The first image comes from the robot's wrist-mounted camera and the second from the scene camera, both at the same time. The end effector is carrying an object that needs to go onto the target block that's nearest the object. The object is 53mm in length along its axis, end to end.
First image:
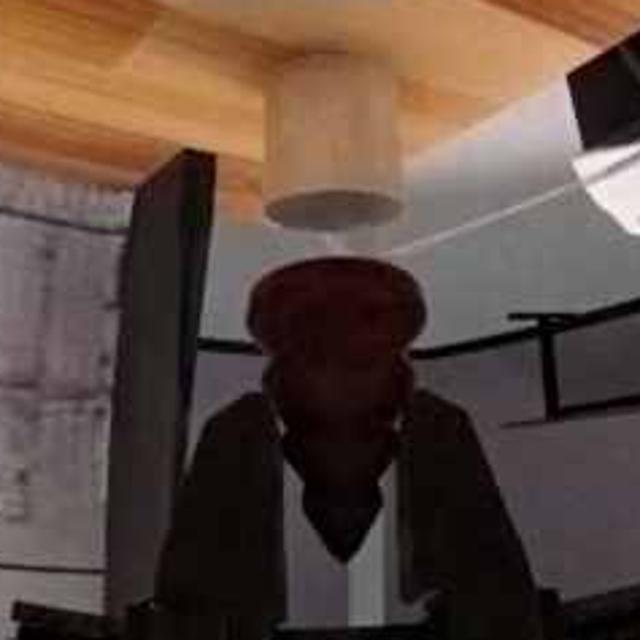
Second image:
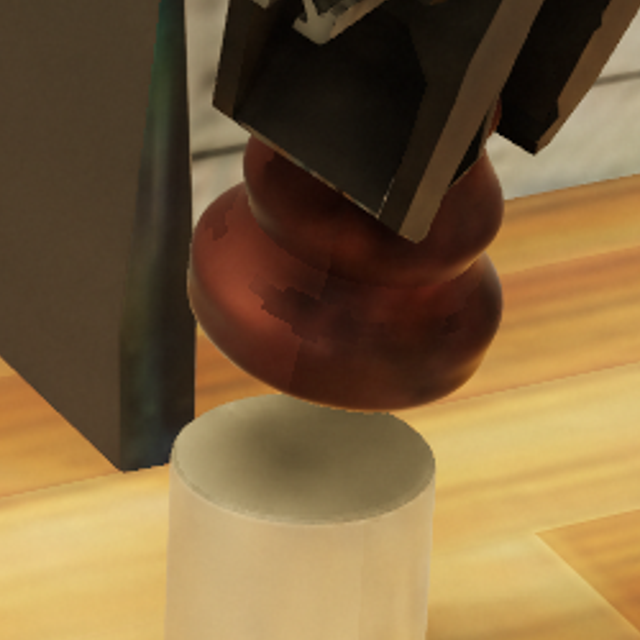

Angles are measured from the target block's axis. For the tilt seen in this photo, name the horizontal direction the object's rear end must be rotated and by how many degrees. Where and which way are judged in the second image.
Left, 11°
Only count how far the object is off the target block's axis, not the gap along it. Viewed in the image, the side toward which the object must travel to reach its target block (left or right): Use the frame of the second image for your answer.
Left
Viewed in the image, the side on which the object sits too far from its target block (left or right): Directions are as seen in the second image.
Right
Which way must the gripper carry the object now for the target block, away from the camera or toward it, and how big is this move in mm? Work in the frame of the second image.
Away from the camera, 1.0 mm.
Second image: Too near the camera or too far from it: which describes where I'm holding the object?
Too near the camera.
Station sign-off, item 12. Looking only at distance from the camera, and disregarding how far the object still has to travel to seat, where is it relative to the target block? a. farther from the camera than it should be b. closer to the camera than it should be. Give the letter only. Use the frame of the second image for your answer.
b
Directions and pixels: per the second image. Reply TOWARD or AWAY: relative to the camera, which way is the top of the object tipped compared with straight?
TOWARD
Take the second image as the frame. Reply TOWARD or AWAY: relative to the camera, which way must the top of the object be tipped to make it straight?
AWAY
